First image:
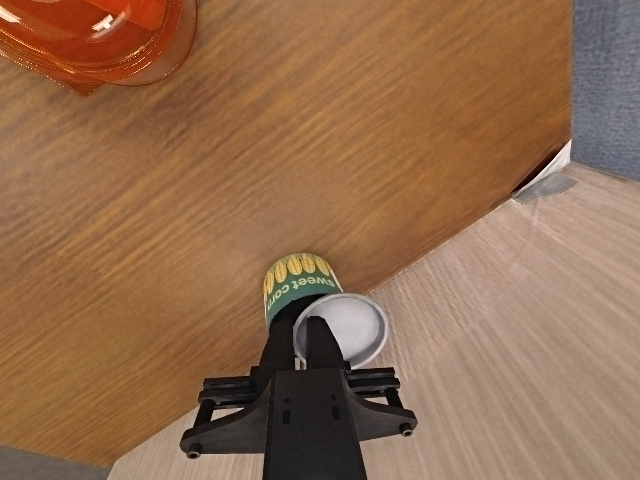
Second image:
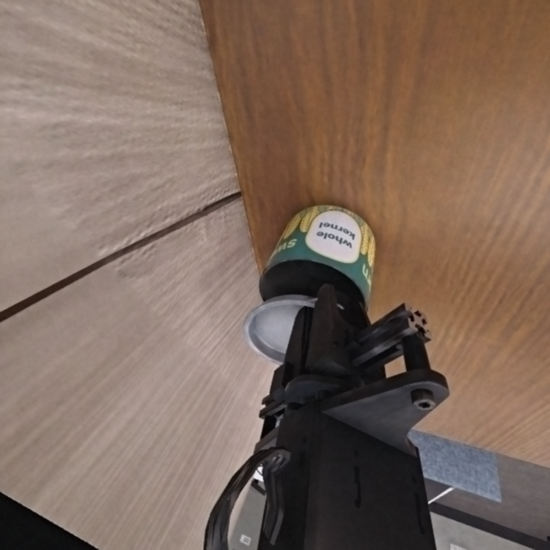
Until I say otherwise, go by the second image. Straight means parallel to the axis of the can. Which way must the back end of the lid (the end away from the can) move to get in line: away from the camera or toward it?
Away from the camera

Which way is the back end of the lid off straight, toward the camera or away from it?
Toward the camera, by 5°.

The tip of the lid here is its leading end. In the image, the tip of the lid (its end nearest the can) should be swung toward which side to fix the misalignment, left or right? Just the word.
right

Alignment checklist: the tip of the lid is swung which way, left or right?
left

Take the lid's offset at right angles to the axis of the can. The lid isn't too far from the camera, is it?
Yes, it is.

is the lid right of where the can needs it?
no

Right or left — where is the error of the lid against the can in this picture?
Left

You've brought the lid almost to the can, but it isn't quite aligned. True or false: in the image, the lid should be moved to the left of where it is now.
False
